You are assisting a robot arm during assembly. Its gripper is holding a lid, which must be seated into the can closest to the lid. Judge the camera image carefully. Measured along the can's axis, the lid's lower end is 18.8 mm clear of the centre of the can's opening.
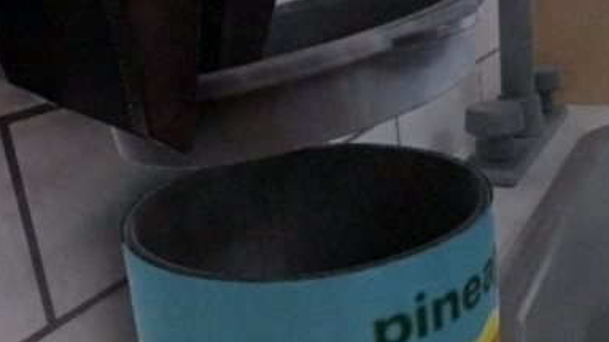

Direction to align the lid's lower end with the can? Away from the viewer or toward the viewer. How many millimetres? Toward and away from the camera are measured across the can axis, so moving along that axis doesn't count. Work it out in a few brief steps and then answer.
Bottom at (296,95), can at (306,194)
Gap along the axis ≈ 18.8 mm
Pushed straight in, it lands at (307,201)
Its miss has a component of 6.3 px toward the viewer
Scale that way ≈ 1.99 px/mm
Offset = 6.3 / 1.99 = 3.2 mm
Answer: 3.2 mm away

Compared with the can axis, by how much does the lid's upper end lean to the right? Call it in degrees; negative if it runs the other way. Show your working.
Bottom at (296,95)
10 mm back along its center line: (280,36)
If it were straight, that would be at (289,35)
The difference has a component of 9.1 px to the left
At about 6.17 px/mm, that's 9.1 / 6.17 = 1.5 mm
Its upper end leans asin(1.5 / 10) = 9° that way, so its bottom points to the right
Answer: -9
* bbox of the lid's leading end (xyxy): [120, 43, 475, 169]
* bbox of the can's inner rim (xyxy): [133, 146, 479, 275]
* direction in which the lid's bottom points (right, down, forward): [0.24, 0.93, 0.27]
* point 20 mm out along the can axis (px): (294,84)
